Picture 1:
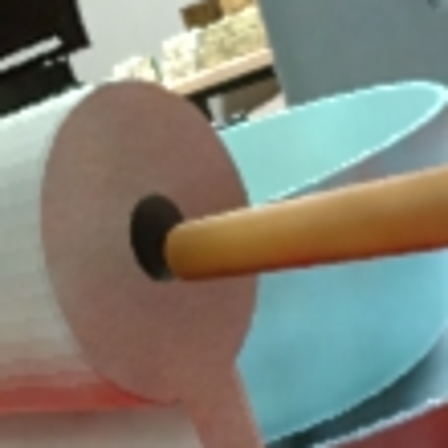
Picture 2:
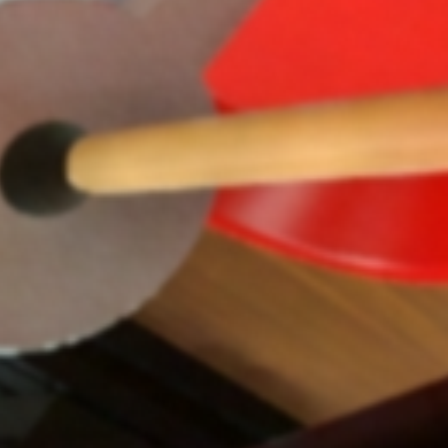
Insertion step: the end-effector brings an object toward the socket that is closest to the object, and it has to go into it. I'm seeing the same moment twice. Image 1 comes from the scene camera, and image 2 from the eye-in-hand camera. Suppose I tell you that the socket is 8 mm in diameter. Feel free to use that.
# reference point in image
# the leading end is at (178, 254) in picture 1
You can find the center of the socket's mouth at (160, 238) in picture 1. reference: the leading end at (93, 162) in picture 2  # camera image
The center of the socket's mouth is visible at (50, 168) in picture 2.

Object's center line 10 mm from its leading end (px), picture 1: (279, 237)
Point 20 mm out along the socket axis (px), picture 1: (372, 193)
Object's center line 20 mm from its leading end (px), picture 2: (246, 147)
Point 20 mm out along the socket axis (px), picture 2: (199, 155)
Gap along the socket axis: 2.4 mm
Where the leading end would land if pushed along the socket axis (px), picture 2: (76, 164)
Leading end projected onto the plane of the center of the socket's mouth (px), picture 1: (157, 258)
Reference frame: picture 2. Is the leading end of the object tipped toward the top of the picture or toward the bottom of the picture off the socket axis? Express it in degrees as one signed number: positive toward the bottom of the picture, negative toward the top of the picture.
0
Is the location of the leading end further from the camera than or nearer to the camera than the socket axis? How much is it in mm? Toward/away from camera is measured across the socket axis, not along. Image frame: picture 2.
Further, 2.0 mm
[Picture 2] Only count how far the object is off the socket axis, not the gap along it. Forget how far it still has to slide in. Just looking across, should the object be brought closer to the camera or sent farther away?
closer
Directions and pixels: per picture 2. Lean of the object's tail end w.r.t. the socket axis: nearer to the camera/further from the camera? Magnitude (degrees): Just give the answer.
Further, 1°
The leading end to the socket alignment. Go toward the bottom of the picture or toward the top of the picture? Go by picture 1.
Up
